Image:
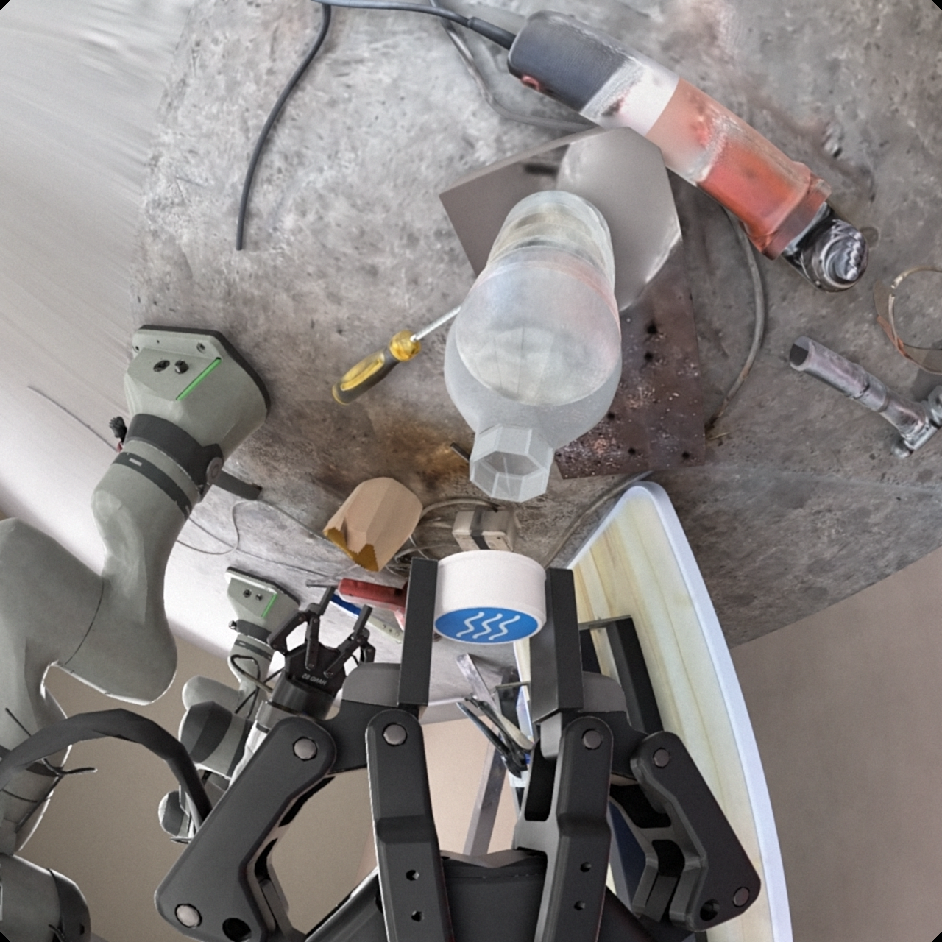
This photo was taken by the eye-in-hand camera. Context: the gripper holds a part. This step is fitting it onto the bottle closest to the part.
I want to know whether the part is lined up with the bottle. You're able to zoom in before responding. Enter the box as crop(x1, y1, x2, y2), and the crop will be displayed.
crop(380, 380, 650, 650)
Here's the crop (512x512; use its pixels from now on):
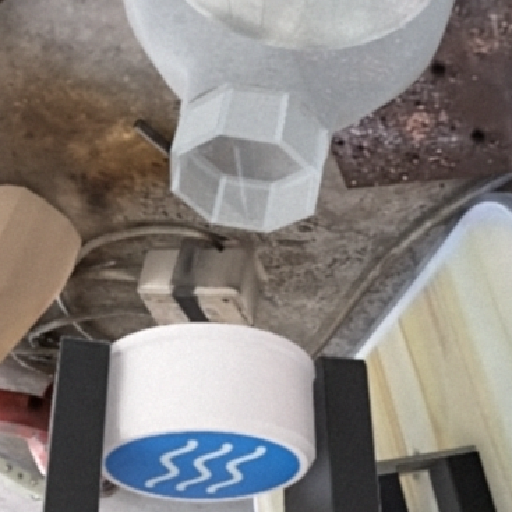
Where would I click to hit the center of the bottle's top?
(243, 183)
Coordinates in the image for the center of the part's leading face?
(204, 378)
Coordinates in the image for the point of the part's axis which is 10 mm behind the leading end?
(203, 442)
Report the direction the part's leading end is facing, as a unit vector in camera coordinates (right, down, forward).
[0.03, -0.76, 0.65]
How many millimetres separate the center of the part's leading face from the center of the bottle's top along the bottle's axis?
34 mm
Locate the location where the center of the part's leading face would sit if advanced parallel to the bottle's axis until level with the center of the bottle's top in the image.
(243, 195)
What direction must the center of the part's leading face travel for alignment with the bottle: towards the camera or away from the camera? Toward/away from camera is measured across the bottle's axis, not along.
Towards
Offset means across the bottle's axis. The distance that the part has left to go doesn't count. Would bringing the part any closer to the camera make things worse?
No
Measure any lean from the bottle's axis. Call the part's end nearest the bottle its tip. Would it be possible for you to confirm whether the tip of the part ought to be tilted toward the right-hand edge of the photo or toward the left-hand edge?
It ought to be tilted toward the right-hand edge.
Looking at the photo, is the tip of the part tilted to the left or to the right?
To the left.
